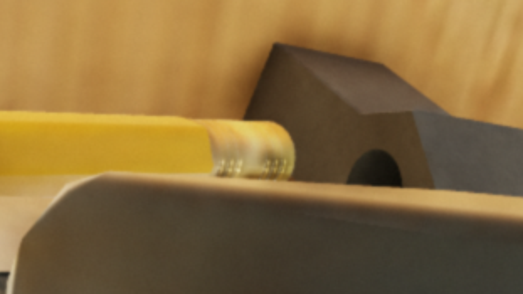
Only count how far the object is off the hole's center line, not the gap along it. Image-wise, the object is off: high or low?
High
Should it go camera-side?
No.
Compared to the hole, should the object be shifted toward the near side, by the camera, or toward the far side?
Toward the far side, 3.0 mm.
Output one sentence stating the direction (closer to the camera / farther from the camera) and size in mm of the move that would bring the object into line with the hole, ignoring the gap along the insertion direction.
Move it 3.0 mm farther from the camera.
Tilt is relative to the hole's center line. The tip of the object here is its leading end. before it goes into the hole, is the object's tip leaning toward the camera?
no
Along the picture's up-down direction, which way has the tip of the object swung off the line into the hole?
Upward
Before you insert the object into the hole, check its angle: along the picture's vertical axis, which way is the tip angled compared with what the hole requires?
Up
